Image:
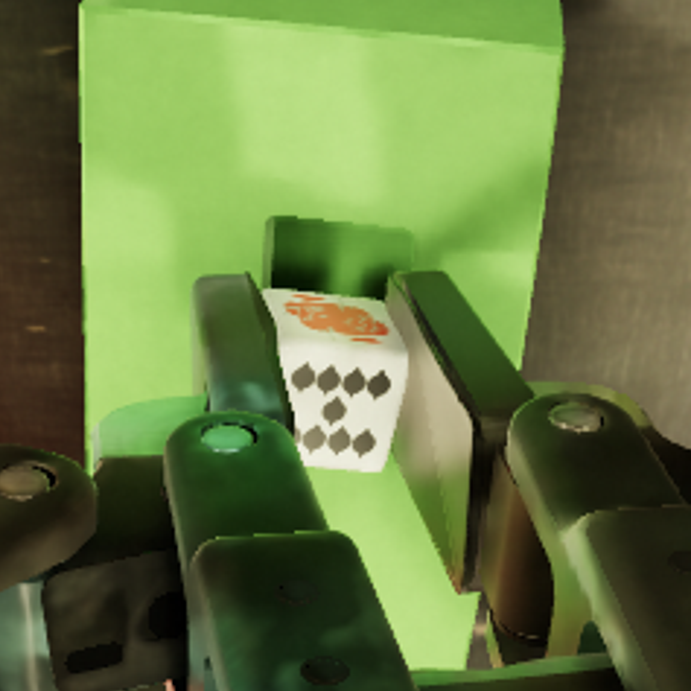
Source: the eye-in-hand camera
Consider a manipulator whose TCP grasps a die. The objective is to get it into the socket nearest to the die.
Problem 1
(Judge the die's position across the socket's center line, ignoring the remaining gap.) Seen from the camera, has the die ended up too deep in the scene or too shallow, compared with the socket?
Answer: Too deep
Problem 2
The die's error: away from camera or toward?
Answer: Away from the camera.
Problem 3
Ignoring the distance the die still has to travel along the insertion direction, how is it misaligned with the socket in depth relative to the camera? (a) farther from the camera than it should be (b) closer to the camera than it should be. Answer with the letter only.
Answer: a
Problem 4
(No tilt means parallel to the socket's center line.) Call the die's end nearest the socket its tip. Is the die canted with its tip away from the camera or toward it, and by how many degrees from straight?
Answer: Tip away from the camera, 10°
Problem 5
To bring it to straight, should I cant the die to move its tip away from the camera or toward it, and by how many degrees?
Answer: Tip toward the camera, 10°
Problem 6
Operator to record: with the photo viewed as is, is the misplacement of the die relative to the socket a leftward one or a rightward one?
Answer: Leftward
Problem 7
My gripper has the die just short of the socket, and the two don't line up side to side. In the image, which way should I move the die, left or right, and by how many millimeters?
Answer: Right, 1 mm
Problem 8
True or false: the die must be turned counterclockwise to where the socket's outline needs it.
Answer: True
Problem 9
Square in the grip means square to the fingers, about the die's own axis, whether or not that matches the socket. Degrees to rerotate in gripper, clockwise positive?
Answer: -8°
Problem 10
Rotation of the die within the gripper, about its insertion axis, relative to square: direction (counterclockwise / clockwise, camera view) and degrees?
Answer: clockwise, 8°
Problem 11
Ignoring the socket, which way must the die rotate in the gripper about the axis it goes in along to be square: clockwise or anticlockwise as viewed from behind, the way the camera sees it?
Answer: anticlockwise
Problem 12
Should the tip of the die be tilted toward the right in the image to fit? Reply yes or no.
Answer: yes
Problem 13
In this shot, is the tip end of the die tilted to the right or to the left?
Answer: It's tilted to the left.
